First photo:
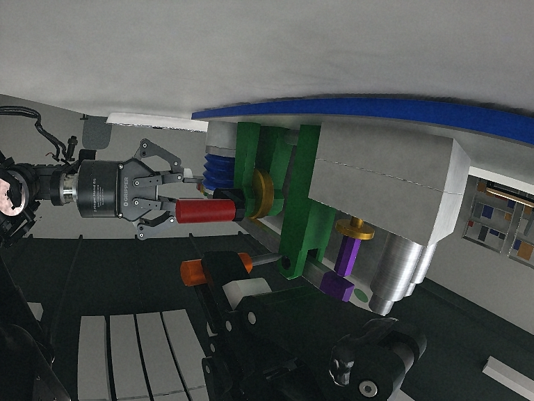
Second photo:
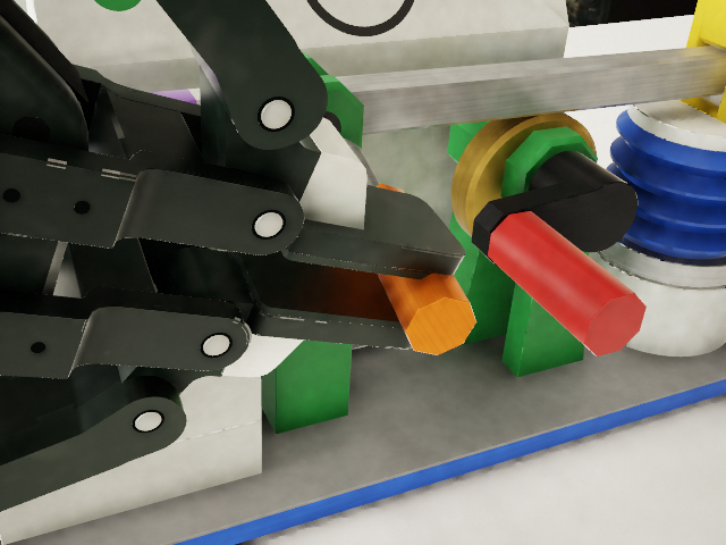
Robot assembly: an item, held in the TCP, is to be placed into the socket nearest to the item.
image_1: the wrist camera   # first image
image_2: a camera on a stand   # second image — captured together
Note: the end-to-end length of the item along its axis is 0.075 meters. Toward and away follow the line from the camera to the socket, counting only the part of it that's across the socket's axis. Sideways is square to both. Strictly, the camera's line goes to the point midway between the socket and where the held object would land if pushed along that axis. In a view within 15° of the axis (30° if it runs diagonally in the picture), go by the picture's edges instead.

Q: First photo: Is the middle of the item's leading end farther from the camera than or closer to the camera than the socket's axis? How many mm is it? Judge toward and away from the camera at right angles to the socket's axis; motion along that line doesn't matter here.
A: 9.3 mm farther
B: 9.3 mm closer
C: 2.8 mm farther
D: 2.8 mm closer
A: C

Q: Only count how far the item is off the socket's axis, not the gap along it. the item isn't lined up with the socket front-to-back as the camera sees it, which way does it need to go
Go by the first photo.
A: forward, toward the camera

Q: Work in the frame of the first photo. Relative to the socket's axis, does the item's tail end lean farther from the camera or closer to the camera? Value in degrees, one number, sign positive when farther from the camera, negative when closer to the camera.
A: -9

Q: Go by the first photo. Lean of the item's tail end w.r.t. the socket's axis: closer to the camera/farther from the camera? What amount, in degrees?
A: closer, 9°

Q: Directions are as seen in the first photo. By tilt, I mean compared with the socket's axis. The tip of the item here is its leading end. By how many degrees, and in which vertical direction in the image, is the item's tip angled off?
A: 2° up

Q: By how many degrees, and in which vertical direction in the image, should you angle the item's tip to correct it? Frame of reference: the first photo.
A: 2° down

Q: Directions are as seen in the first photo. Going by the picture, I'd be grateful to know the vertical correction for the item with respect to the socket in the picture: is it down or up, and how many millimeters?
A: Down, 6.1 mm

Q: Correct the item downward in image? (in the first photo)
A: Yes
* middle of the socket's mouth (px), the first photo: (285, 262)
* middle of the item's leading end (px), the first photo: (280, 255)
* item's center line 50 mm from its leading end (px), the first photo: (223, 267)
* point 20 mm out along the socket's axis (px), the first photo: (262, 267)
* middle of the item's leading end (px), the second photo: (344, 143)
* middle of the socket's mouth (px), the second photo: (321, 131)
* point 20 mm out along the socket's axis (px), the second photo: (353, 163)
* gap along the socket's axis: 1.1 mm
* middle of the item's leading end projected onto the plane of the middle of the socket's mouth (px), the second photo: (342, 141)
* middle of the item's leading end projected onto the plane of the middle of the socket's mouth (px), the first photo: (282, 255)
